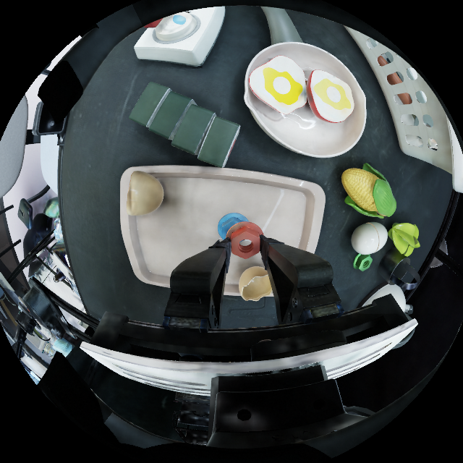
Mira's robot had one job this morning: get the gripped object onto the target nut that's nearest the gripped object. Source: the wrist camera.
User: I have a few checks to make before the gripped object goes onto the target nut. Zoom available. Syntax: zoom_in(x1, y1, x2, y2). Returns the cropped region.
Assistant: zoom_in(210, 190, 310, 290)
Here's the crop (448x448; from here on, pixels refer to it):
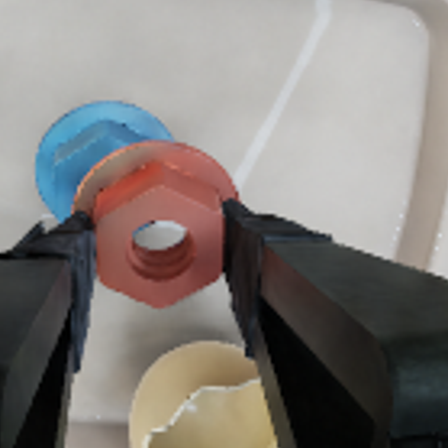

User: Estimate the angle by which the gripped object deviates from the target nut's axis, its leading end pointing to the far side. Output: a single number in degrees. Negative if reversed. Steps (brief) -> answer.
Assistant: If it were straight, the gripped object would be seen about 27° from end-on
It's seen about 29° from end-on
Its tail end leans 29 - 27 = 2° to the far side, so its leading end points to the near side
So: -2

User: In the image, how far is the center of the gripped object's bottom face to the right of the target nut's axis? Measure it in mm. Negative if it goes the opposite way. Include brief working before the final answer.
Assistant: Leading end at (156, 217), target nut at (108, 193)
Gap along the axis ≈ 14.9 mm
Pushed straight on, it lands at (152, 186)
Its miss has a component of 44.1 px right
Scale that way ≈ 4.56 px/mm
Offset = 44.1 / 4.56 = 9.7 mm
So: 9.7
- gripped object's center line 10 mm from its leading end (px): (159, 243)
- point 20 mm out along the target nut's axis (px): (109, 237)
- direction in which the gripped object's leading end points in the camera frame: [0.02, -0.44, 0.90]
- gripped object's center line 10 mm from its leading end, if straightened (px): (160, 241)
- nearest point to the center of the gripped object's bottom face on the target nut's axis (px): (109, 225)
